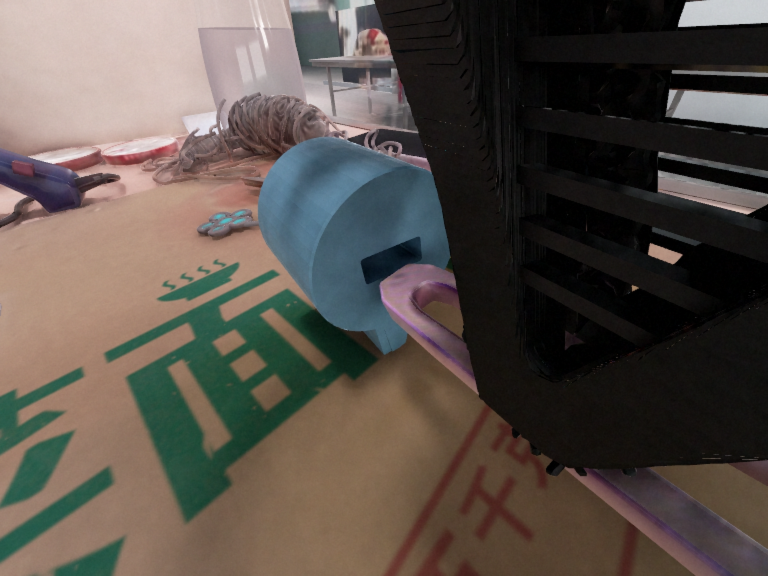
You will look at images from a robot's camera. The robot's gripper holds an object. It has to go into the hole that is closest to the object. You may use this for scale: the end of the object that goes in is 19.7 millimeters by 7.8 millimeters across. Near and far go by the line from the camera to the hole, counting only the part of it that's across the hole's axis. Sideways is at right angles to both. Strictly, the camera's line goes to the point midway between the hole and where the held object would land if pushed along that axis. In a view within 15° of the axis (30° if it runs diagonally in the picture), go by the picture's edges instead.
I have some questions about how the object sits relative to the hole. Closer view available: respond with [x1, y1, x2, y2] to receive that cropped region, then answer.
[310, 180, 510, 380]
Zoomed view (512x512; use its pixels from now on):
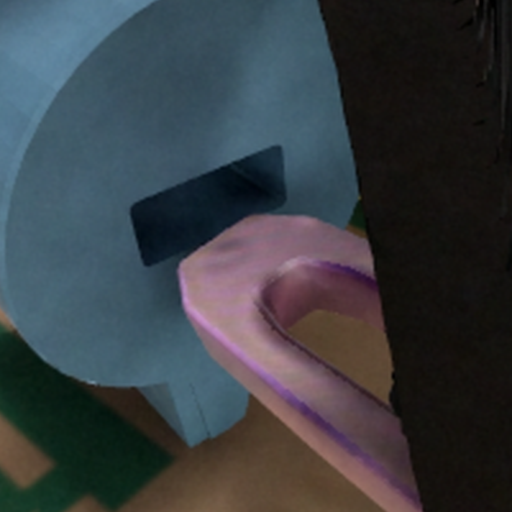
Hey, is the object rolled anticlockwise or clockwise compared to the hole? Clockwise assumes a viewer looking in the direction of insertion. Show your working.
Across its leading end, its midline runs from [178, 294] to [265, 230]
Matched to the hole, that would run from [176, 285] to [266, 239]
So it's rolled about 11° anticlockwise
=> Anticlockwise
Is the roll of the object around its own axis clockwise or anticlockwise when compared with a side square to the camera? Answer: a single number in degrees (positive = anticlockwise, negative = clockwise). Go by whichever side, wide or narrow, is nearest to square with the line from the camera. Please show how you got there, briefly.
Across its leading end, its midline runs from [178, 294] to [265, 230]
Square to the camera, that would run from [192, 310] to [253, 212]
So it's rolled about 30° clockwise
=> -30
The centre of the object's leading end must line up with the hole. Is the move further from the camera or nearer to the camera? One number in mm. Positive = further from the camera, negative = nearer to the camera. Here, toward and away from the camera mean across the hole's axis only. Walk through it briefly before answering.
Leading end at [223, 261], hole at [214, 204]
Gap along the axis ≈ 3.7 mm
Pushed straight in, it lands at [202, 245]
Its miss has a component of 15.9 px further from the camera
Scale that way ≈ 6.19 px/mm
Offset = 15.9 / 6.19 = 2.6 mm
=> -2.6
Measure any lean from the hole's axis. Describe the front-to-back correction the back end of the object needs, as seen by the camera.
Leaning away from the camera
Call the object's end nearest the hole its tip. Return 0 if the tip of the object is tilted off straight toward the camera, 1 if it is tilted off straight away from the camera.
1
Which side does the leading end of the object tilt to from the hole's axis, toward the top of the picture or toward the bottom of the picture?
Down
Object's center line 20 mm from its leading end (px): [362, 349]
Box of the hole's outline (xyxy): [129, 146, 286, 263]
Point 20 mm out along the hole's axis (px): [345, 302]
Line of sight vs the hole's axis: 47°
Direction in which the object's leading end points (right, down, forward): [-0.59, -0.40, 0.70]
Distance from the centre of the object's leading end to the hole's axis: 4.9 mm
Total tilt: 6°
